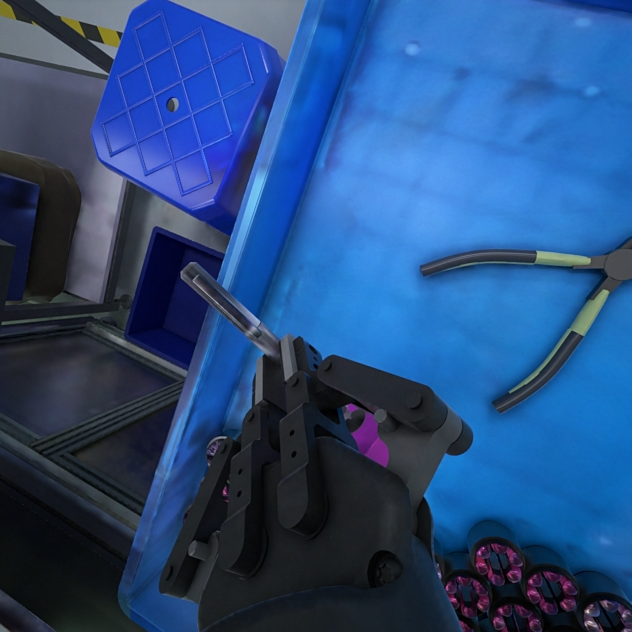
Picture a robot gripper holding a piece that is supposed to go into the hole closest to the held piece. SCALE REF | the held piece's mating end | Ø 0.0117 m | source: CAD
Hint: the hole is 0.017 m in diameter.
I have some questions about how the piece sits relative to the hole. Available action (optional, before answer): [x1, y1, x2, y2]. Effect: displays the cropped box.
[300, 370, 400, 470]
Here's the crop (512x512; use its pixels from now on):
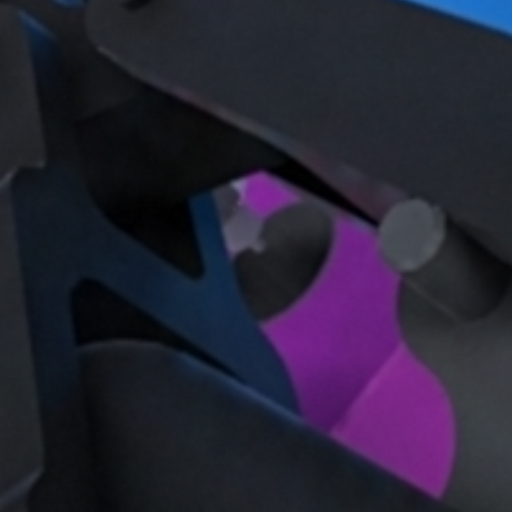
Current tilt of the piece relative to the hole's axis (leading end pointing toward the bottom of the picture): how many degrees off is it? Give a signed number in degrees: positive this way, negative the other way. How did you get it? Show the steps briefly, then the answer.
Leading end at (263, 248)
10 mm back along its center line: (208, 199)
If it were straight, that would be at (208, 198)
The difference has a component of 0.8 px toward the bottom of the picture
At about 8.58 px/mm, that's 0.8 / 8.58 = 0.1 mm
Its tail end leans asin(0.1 / 10) = 1° that way, so its leading end points toward the top of the picture
Final answer: -1
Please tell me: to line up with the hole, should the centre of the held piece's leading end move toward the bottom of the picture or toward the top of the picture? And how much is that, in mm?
0.0 mm
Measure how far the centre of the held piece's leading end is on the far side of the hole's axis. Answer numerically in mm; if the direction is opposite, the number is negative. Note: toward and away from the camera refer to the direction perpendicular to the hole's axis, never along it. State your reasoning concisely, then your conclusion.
Leading end at (263, 248), hole at (277, 261)
Gap along the axis ≈ 3.8 mm
Pushed straight in, it lands at (284, 268)
Its miss has a component of 9.3 px nearer to the camera
Scale that way ≈ 4.67 px/mm
Offset = 9.3 / 4.67 = 2.0 mm
Final answer: -2.0
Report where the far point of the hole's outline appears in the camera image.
(249, 235)
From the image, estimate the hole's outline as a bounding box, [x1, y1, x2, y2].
[224, 203, 332, 322]
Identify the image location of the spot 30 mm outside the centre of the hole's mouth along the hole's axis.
(111, 108)
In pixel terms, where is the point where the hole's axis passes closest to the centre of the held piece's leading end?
(257, 242)
